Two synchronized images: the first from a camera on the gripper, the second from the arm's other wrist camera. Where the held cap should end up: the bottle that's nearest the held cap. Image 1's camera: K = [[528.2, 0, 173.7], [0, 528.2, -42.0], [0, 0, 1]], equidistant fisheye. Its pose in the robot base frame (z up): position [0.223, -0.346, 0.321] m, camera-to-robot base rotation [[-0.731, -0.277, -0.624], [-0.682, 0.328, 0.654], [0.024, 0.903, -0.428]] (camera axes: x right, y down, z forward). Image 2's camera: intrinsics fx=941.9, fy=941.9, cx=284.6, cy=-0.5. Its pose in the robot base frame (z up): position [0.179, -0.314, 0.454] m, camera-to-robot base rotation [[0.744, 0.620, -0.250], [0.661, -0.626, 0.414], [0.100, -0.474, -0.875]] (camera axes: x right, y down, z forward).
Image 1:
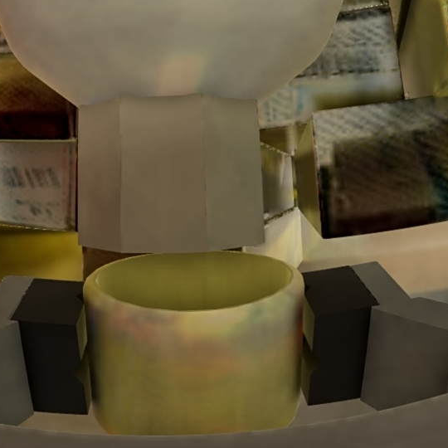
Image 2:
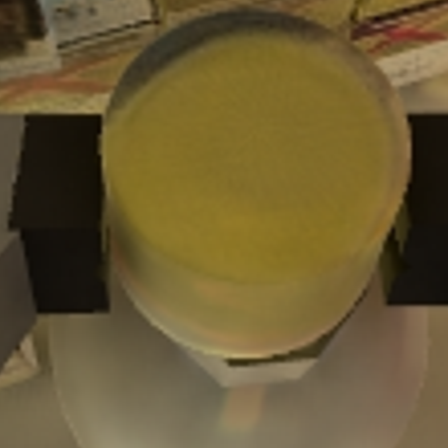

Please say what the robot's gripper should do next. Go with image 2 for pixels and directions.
Swing the held cap's rear end 9° down in the image, pivoting on its leading end. Move the held cap 3.0 mm right and 2.6 mm down in the image. Then push it straight on.
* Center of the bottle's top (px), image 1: (173, 243)
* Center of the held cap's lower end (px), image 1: (193, 276)
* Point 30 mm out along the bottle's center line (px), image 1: (178, 420)
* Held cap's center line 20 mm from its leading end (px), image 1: (195, 382)
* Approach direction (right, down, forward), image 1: [-0.02, -0.90, 0.43]
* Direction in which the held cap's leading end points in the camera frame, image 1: [-0.03, -0.96, 0.28]
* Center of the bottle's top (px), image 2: (264, 258)
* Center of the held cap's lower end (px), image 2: (244, 226)
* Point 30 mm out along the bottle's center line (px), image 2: (287, 190)
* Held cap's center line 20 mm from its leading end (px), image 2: (255, 150)
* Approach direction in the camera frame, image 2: [-0.10, 0.47, 0.87]
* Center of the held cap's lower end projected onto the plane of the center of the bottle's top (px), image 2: (242, 237)
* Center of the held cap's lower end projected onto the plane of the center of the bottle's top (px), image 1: (192, 241)

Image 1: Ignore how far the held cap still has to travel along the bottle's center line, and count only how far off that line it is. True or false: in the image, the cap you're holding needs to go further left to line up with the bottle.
True

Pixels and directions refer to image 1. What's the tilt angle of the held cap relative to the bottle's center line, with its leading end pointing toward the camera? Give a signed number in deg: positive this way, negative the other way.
9

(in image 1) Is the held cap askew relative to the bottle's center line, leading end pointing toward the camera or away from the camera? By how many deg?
Toward, 9°
